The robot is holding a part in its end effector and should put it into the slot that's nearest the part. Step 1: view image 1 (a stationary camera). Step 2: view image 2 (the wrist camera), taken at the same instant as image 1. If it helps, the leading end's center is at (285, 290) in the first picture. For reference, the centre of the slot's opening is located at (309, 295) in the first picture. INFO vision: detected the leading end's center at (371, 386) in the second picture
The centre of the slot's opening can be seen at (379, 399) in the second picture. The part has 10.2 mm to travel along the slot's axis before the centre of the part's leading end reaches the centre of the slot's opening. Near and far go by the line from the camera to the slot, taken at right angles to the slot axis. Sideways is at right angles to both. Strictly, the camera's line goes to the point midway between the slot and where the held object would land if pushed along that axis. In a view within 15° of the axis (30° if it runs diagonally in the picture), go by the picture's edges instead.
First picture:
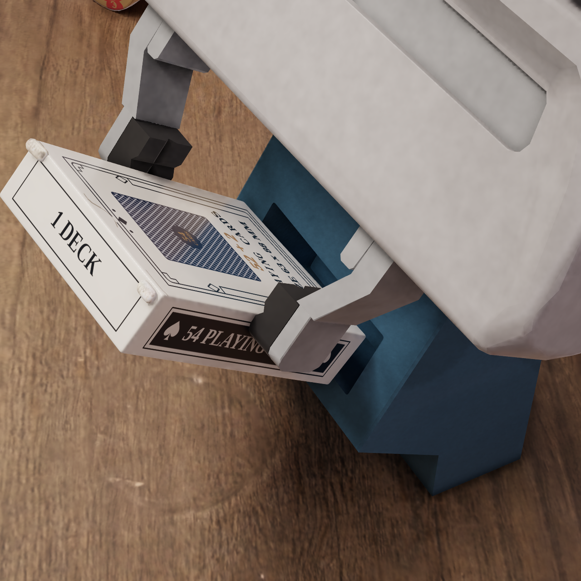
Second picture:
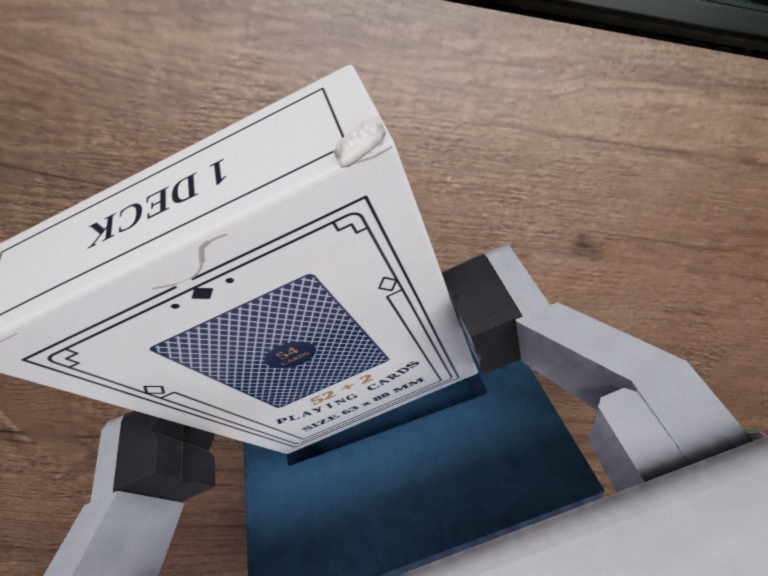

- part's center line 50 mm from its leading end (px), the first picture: (177, 265)
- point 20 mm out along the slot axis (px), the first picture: (259, 288)
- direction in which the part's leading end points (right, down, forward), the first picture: [0.58, 0.13, 0.80]
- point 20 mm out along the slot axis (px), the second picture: (364, 369)
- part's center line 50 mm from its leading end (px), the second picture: (295, 322)
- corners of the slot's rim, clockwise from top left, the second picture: (281, 404), (461, 338), (488, 393), (287, 466)
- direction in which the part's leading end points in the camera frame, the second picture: [0.30, 0.47, 0.83]
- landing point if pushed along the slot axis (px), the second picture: (379, 401)
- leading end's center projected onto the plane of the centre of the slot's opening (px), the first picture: (310, 293)
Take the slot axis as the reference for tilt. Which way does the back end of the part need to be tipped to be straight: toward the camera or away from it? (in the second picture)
The back end needs to be tipped away from the camera.
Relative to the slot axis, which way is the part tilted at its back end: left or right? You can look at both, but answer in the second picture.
left
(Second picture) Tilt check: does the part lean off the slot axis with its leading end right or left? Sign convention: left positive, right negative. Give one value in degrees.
-9.2
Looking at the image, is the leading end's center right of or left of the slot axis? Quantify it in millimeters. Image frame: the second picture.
left, 0.4 mm
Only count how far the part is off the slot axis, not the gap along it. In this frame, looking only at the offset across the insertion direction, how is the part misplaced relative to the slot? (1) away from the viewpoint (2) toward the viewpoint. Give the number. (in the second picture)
2
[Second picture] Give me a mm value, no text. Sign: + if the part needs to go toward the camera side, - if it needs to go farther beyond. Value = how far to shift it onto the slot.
-0.6
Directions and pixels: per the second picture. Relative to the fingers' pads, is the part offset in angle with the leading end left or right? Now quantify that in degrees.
right, 0.2 degrees
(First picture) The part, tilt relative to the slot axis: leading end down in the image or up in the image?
down
